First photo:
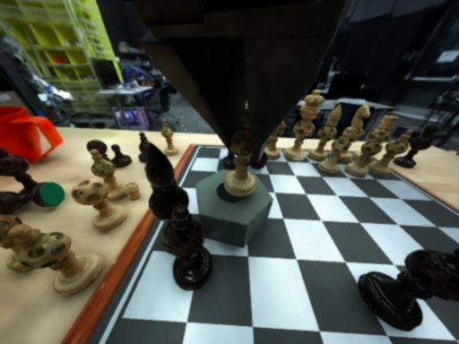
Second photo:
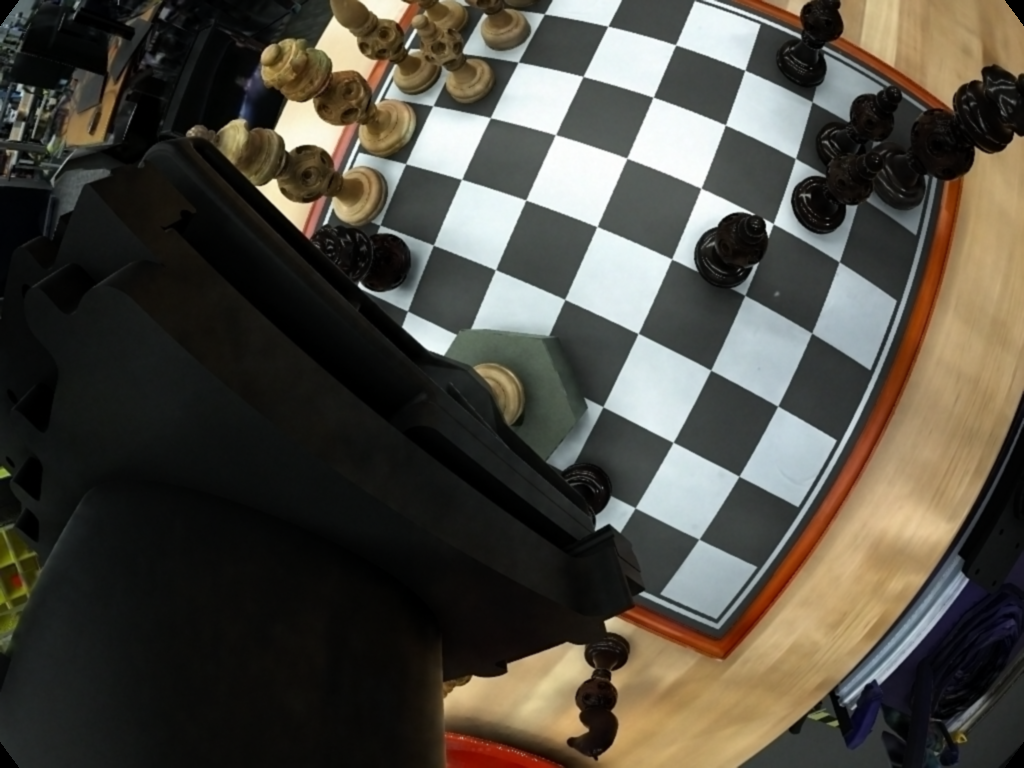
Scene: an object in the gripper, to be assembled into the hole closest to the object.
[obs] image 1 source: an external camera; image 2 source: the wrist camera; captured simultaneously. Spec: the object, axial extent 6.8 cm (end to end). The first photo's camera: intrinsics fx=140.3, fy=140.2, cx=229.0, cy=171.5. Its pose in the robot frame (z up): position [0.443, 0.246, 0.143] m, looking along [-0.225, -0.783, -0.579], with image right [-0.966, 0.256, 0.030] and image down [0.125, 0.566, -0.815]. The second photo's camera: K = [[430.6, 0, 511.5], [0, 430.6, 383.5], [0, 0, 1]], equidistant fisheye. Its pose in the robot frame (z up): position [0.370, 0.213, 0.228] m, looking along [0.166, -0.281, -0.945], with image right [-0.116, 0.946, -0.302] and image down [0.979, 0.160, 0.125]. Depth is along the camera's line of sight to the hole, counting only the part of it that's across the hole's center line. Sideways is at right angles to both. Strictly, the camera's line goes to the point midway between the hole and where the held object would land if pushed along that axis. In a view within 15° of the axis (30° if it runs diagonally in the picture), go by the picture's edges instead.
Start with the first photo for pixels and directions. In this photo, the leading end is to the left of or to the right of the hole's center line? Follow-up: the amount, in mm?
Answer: right, 6.7 mm
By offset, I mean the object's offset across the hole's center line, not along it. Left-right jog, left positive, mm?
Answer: 6.7 mm
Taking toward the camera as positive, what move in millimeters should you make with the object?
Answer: 0.9 mm
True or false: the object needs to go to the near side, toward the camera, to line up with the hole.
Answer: True
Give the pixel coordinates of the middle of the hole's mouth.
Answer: x=232, y=190
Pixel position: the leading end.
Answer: x=239, y=186
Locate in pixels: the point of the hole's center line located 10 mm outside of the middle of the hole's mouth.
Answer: x=232, y=182
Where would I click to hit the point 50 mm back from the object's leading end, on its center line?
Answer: x=245, y=134
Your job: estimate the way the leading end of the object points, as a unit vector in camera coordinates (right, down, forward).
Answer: [-0.04, 0.81, 0.58]
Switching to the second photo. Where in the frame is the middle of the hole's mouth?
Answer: x=493, y=408
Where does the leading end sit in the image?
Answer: x=494, y=395
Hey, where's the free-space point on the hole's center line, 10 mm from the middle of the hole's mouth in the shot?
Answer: x=485, y=412
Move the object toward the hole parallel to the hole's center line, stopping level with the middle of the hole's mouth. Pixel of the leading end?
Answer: x=497, y=393
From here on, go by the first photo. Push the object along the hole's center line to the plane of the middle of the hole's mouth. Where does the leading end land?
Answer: x=239, y=190
